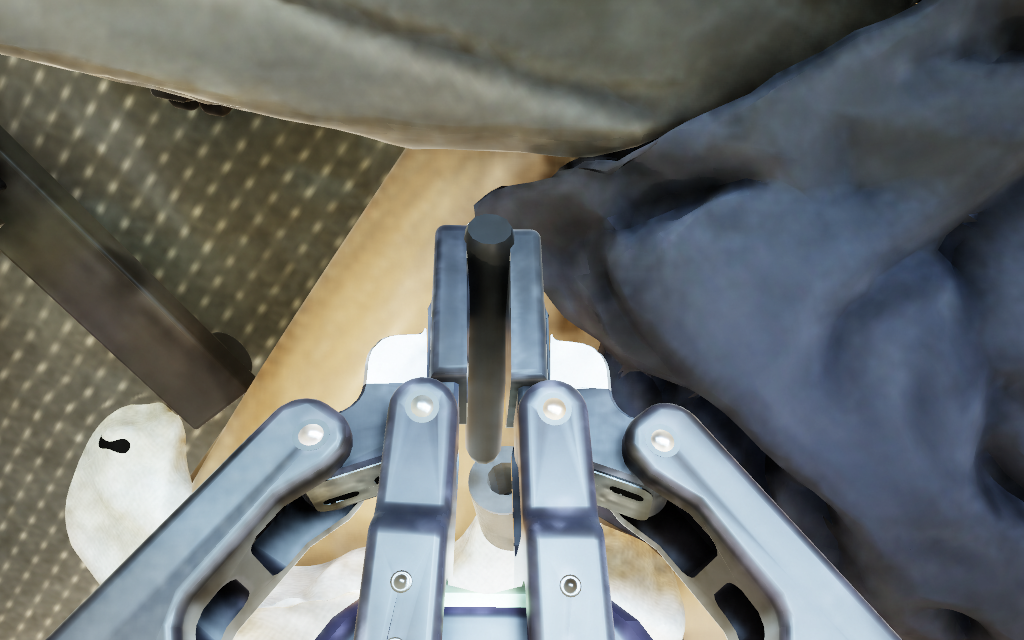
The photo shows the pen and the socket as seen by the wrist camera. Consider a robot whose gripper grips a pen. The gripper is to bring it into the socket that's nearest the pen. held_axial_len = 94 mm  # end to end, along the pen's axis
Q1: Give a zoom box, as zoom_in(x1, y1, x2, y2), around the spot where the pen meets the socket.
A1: zoom_in(420, 370, 600, 550)
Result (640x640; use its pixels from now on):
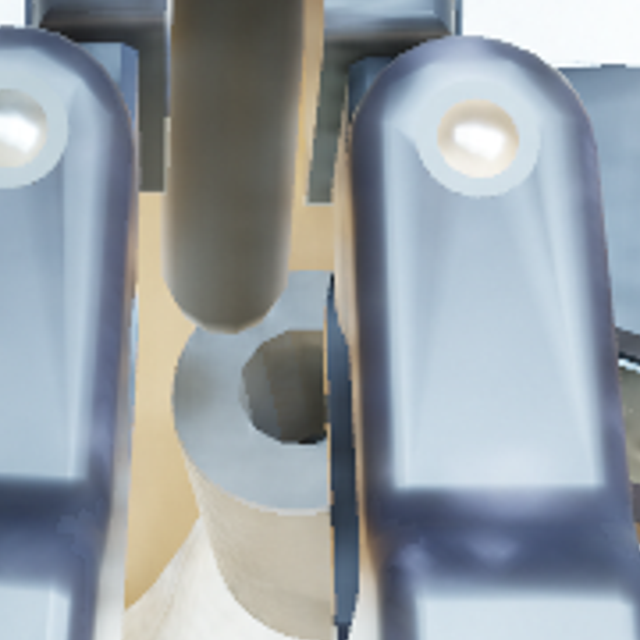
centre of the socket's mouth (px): [303, 385]
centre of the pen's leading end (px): [225, 288]
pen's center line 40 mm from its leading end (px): [233, 28]
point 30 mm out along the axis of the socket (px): [266, 214]
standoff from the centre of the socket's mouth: 18 mm
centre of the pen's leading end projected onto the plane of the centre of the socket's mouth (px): [250, 388]
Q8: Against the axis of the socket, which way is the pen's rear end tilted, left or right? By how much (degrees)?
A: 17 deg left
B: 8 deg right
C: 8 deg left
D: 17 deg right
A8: B
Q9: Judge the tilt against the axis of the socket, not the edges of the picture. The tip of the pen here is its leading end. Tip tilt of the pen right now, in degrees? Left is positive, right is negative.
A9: +8°
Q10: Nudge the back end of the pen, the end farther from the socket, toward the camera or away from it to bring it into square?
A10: Away from it
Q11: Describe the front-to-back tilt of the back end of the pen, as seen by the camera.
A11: Leaning toward the camera
